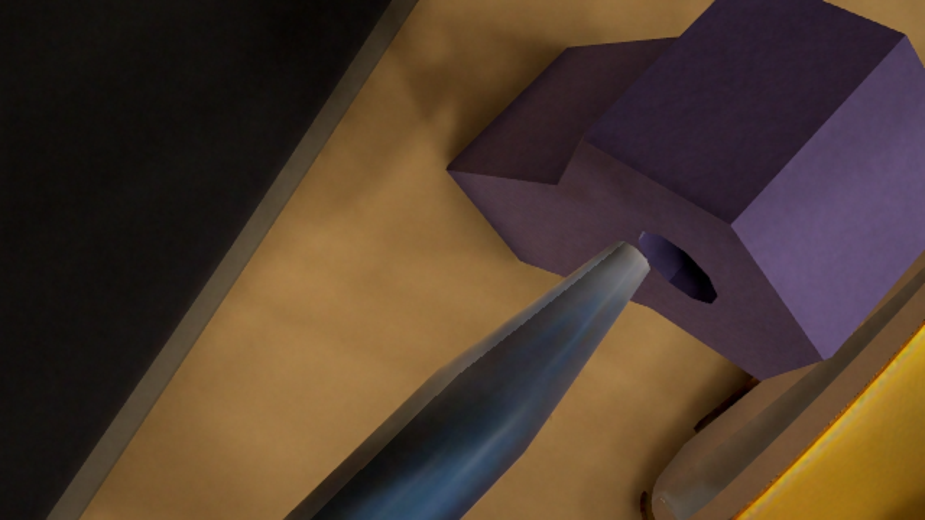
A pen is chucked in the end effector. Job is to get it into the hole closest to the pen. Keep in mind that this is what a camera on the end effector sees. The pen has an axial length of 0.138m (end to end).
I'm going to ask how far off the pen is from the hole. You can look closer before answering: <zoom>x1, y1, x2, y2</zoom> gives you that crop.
<zoom>350, 30, 840, 520</zoom>
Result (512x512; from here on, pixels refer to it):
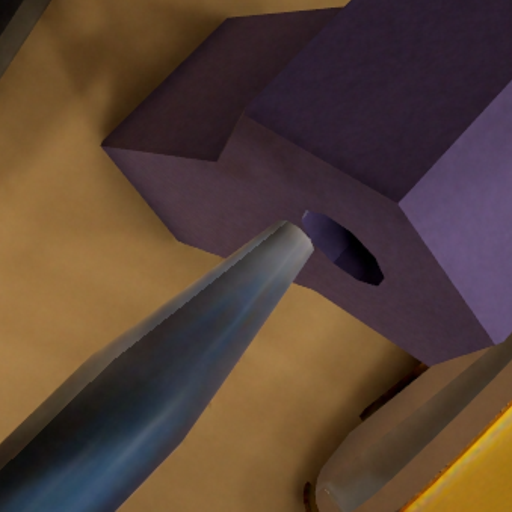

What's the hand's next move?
Swing the pen's back end 7° to the far side, pivoting on its leading end. Shift the pen 3.6 mm right and 5.8 mm to the far side. Then guide it straight in.

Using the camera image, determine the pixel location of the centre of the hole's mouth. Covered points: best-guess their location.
(341, 248)

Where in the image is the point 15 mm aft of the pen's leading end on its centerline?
(176, 363)

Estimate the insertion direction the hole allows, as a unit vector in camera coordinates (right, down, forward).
[0.69, -0.70, 0.21]

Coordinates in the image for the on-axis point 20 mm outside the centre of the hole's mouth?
(189, 413)

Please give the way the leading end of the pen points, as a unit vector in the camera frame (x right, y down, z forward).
[0.67, -0.67, 0.32]

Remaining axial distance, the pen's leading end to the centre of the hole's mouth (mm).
4.0 mm

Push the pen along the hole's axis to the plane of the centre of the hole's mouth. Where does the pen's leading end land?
(326, 203)

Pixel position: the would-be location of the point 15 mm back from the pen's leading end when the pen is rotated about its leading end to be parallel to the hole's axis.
(173, 366)
